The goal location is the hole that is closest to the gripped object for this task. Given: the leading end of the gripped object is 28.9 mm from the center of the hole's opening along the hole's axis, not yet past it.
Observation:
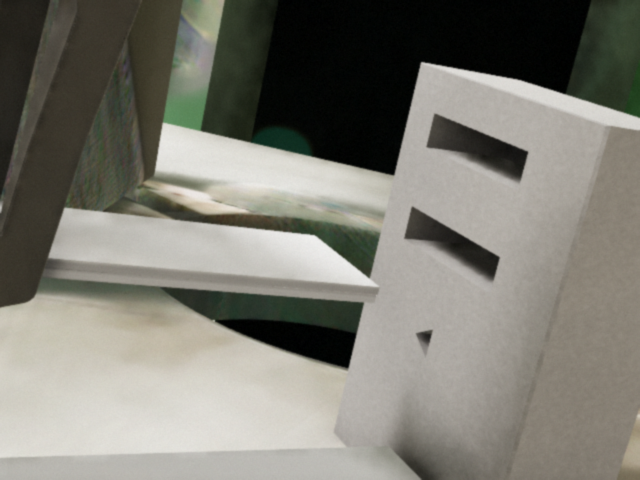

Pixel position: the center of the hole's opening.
(448, 247)

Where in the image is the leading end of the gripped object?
(343, 267)

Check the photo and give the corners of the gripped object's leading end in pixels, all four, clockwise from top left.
(314, 235), (379, 287), (375, 303), (311, 250)

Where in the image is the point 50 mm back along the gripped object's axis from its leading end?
(145, 248)

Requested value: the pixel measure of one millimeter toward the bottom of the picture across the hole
3.9

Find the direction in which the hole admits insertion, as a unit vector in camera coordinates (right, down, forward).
[0.88, 0.07, 0.47]

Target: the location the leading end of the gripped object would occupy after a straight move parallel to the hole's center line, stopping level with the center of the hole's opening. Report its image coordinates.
(441, 273)

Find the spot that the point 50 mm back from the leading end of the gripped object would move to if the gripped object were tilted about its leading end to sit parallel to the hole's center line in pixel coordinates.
(144, 254)

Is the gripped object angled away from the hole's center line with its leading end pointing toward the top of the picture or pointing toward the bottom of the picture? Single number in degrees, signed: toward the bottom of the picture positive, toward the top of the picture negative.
1

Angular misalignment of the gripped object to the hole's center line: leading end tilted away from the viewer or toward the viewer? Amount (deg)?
0 degrees

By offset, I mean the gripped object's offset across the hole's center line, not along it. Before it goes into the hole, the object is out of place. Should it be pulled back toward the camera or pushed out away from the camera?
Pulled back

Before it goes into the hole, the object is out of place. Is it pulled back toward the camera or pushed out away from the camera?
Pushed out

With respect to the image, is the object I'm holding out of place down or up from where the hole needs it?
down

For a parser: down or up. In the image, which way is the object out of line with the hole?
down
